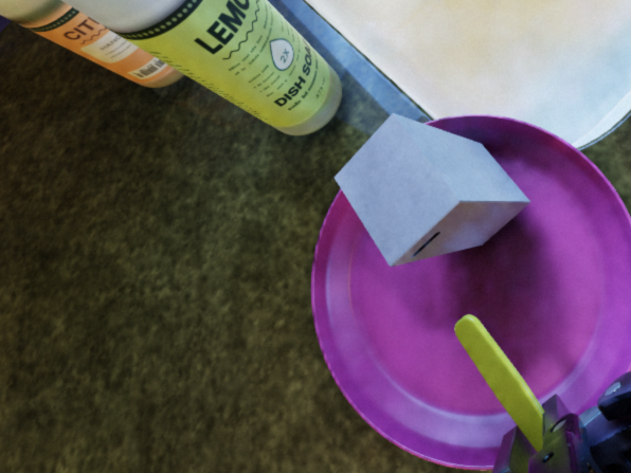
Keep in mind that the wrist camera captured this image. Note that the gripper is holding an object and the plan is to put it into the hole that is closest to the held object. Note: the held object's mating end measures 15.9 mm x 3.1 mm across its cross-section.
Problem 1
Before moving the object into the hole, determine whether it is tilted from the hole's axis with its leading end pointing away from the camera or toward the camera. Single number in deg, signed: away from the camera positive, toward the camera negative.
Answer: -3.6
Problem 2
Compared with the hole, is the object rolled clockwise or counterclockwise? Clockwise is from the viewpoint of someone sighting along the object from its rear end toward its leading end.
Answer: Counterclockwise
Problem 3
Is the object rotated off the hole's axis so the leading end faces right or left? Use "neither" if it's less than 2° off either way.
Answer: neither
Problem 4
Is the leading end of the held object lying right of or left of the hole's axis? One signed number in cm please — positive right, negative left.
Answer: -0.48
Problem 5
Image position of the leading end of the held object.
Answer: [460, 318]
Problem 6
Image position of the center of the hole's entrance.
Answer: [425, 244]
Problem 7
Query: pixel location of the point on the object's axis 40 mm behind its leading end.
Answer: [529, 417]
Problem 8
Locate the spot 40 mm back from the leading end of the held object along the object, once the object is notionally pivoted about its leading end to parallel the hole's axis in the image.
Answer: [528, 420]
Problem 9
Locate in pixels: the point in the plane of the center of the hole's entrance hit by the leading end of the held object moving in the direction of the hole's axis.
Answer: [416, 252]
